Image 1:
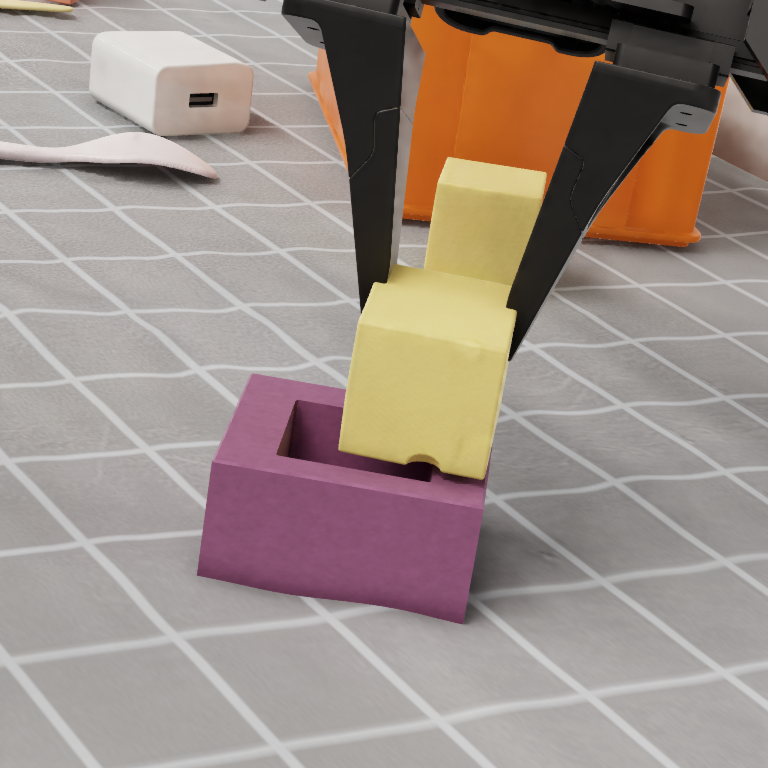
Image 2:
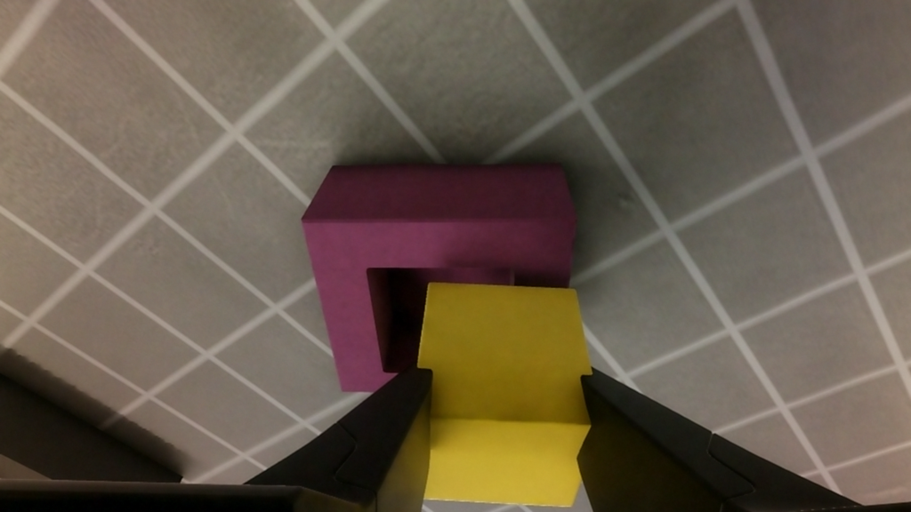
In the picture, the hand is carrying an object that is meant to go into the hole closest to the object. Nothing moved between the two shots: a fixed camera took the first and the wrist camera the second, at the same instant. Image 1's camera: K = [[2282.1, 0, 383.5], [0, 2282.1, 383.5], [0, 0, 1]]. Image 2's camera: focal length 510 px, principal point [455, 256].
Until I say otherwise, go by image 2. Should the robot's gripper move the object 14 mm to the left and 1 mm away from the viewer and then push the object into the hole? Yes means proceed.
No. Swing the object's back end 6° toward the viewer, pivoting on its leading end. Roll it 3° anticlockwise, as seen from its back end. Then make that move, and guide it straight in.
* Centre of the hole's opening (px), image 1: [361, 439]
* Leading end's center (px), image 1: [421, 433]
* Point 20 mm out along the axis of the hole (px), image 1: [373, 361]
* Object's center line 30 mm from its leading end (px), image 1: [439, 320]
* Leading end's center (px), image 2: [497, 334]
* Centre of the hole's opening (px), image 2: [444, 325]
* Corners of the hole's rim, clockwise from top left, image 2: [365, 267], [516, 267], [512, 375], [382, 373]
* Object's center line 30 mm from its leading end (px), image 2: [500, 445]
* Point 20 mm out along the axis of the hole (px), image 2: [438, 384]
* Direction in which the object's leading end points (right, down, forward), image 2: [0.05, -0.65, 0.76]
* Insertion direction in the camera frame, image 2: [0.05, -0.57, 0.82]
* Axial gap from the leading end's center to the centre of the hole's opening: 4 mm
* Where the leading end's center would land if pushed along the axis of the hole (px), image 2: [497, 323]
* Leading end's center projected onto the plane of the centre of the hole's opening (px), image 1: [418, 448]
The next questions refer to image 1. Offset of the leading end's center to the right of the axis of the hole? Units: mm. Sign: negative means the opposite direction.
14
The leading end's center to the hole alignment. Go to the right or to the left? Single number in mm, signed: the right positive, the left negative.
-14
